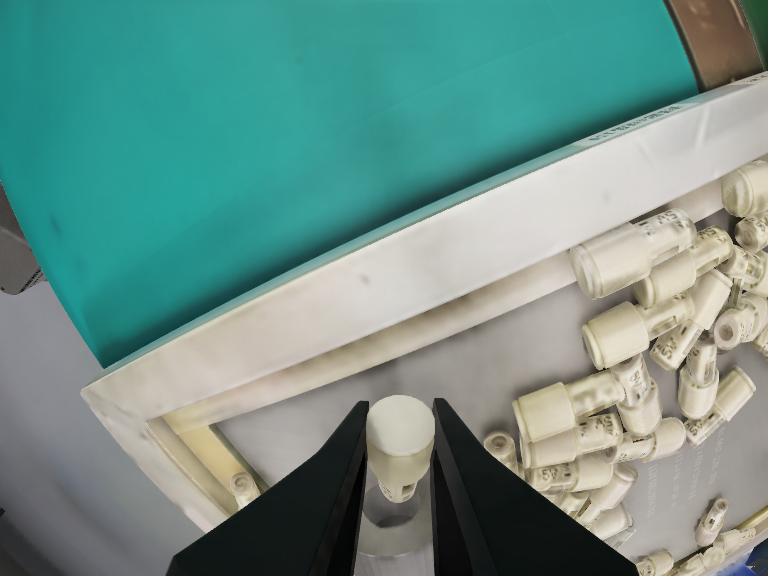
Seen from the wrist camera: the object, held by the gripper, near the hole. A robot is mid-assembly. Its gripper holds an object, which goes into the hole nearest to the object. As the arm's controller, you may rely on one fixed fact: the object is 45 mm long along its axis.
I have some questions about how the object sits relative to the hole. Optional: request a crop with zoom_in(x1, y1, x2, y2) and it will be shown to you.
zoom_in(260, 306, 530, 576)
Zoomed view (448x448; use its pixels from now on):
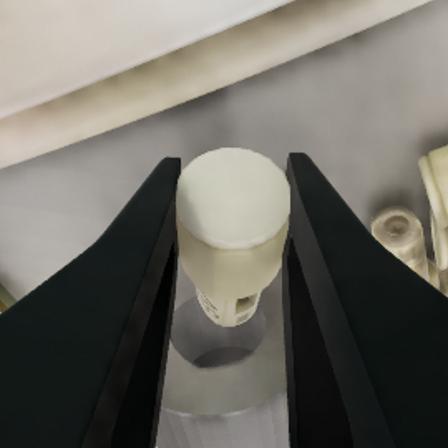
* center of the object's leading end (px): (225, 297)
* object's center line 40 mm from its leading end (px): (232, 207)
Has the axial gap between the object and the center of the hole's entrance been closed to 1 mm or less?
no
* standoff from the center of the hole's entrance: 8 mm
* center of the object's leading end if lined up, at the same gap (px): (209, 305)
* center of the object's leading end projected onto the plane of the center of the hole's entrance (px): (230, 320)
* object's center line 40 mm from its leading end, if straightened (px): (199, 154)
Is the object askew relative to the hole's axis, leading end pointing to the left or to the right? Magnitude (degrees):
left, 5.1 degrees
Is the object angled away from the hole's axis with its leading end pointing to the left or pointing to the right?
left
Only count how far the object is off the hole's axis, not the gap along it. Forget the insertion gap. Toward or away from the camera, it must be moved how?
Toward the camera
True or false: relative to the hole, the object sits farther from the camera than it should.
True
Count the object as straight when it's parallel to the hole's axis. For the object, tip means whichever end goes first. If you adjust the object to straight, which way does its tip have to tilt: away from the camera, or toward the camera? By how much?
Toward the camera, 19.4 degrees
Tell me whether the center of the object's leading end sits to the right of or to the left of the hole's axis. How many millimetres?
right, 4 mm
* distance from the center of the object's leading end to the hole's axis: 4 mm
